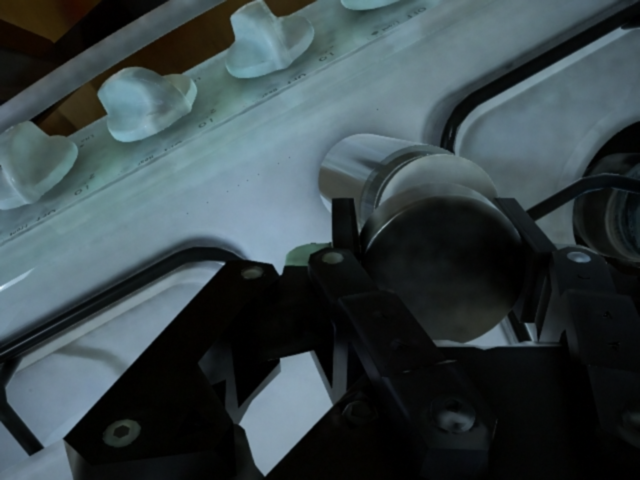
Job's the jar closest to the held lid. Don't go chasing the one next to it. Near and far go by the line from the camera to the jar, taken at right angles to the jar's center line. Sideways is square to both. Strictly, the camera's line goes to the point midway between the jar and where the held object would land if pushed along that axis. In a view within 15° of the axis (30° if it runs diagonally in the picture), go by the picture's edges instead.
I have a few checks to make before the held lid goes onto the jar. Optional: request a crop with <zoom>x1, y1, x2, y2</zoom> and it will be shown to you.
<zoom>270, 70, 610, 410</zoom>
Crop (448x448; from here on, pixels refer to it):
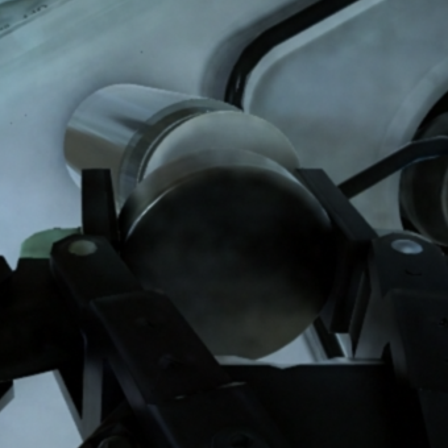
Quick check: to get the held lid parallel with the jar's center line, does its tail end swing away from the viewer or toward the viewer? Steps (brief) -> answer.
Leading end at (212,245)
10 mm back along its center line: (223,264)
If it were straight, that would be at (232,258)
The difference has a component of 3.9 px toward the viewer
At about 4.45 px/mm, that's 3.9 / 4.45 = 0.9 mm
Its tail end leans asin(0.9 / 10) = 5° that way, so its leading end points away from the viewer
Final answer: away
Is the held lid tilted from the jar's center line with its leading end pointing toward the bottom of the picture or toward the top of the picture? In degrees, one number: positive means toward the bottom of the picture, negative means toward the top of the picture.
-11
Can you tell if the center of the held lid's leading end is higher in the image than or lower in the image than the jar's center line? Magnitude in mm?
10.7 mm lower
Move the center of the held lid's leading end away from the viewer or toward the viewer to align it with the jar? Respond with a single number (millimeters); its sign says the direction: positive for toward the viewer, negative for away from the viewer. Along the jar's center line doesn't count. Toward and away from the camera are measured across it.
-4.1
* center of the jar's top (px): (228,198)
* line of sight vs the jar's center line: 27°
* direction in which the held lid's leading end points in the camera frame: [-0.01, -0.36, 0.93]
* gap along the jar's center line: 13.9 mm
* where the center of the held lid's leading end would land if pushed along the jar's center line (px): (189,229)
